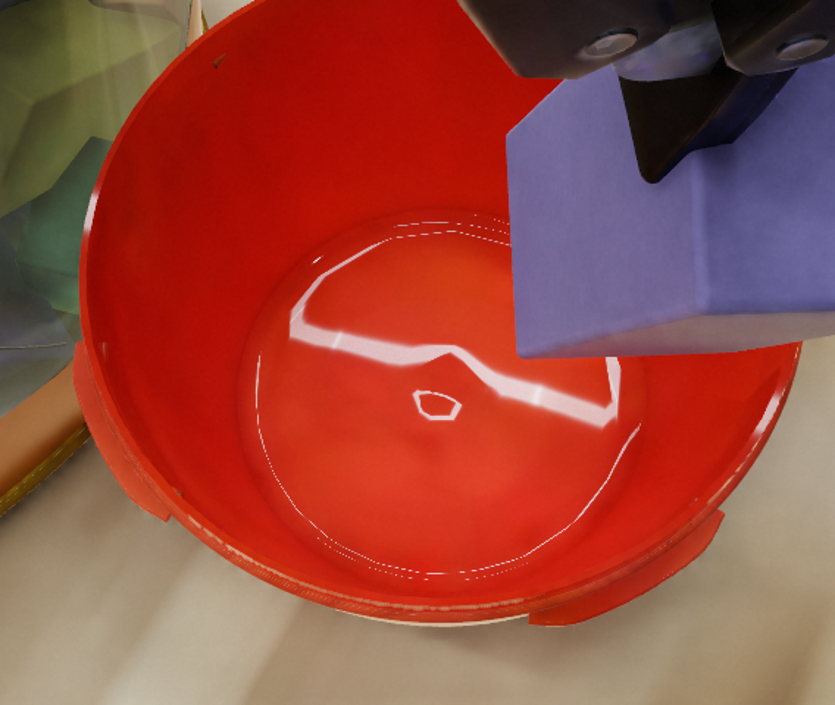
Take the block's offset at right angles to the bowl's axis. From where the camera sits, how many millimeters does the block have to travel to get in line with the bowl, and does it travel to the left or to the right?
32 mm, to the left

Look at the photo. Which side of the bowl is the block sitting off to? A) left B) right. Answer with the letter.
B

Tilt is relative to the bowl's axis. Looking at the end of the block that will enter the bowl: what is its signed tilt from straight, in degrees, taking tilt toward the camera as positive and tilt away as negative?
-18°

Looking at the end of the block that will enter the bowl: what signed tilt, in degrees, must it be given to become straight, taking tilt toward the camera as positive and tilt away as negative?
18°

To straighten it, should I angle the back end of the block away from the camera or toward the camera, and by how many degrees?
Away from the camera, 18 degrees

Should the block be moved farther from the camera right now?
Yes

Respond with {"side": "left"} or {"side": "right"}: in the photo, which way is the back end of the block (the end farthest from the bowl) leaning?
{"side": "right"}

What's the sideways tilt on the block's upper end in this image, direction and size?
Right, 14°

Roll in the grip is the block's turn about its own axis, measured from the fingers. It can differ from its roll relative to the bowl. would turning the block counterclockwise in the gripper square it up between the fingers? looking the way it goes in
yes

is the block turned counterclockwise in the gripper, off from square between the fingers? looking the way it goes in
no
